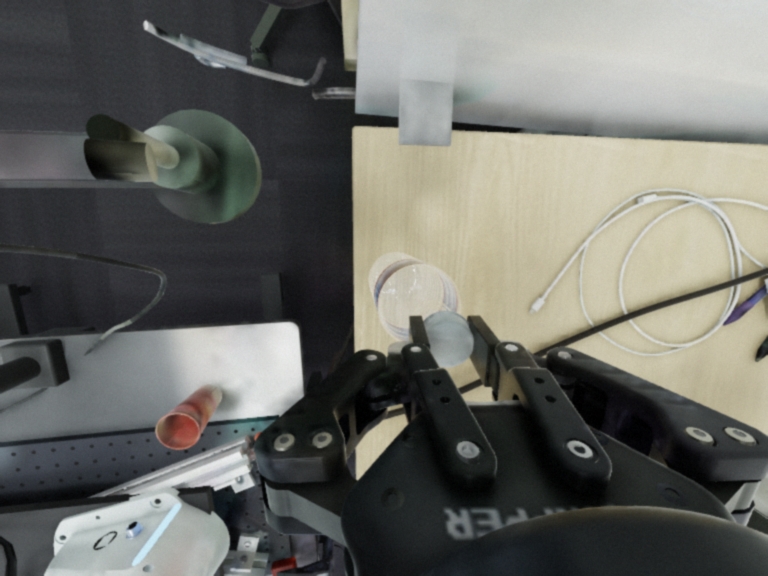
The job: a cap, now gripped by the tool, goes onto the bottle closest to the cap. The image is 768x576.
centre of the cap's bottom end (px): (444, 334)
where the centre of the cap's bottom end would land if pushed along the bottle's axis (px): (435, 325)
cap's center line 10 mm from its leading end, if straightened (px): (450, 341)
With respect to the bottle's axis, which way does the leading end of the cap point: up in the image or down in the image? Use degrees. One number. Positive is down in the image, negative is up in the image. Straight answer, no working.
-7
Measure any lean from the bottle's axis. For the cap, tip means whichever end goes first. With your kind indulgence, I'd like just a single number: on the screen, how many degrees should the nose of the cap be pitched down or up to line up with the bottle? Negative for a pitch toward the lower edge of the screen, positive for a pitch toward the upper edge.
-7°
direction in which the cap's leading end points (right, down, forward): [0.02, -0.30, 0.95]
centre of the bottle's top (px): (436, 325)
